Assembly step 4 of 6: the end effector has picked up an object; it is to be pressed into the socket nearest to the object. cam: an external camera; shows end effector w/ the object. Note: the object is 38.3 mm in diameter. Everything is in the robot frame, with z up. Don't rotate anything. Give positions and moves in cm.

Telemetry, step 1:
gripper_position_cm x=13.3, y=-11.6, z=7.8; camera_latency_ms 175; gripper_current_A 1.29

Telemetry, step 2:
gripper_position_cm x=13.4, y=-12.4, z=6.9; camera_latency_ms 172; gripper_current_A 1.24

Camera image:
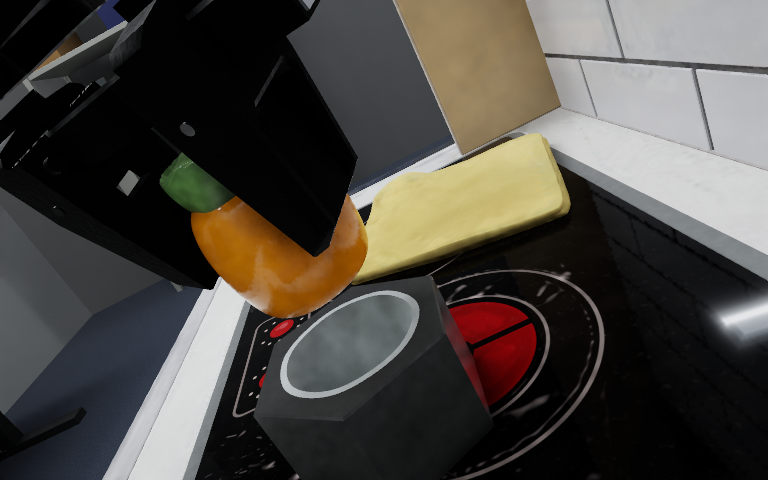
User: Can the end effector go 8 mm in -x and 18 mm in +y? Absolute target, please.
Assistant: x=12.6, y=-10.6, z=6.9
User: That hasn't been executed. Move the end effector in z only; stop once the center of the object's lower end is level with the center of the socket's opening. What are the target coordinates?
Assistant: x=13.4, y=-12.4, z=5.1
